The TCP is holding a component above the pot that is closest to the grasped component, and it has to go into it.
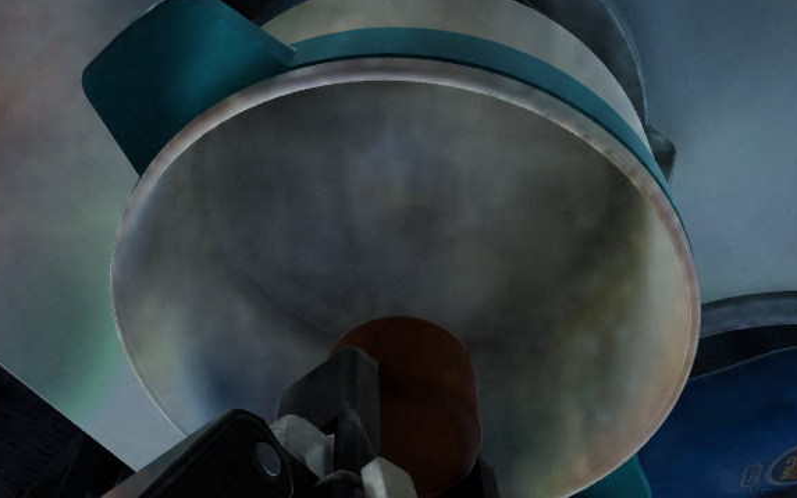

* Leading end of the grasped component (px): [399, 368]
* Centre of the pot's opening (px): [396, 336]
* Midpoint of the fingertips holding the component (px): [392, 421]
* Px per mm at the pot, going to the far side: 3.6
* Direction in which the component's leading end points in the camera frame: [0.04, -0.51, 0.86]
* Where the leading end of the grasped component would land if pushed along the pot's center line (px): [403, 336]

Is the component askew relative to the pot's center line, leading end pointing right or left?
Left

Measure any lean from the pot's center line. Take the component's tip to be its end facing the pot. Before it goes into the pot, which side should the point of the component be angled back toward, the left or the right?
It should be angled back toward the right.

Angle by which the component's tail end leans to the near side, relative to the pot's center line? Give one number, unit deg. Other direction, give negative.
+3.3

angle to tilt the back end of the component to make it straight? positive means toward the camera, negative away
-3.3°
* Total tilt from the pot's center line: 5.0°
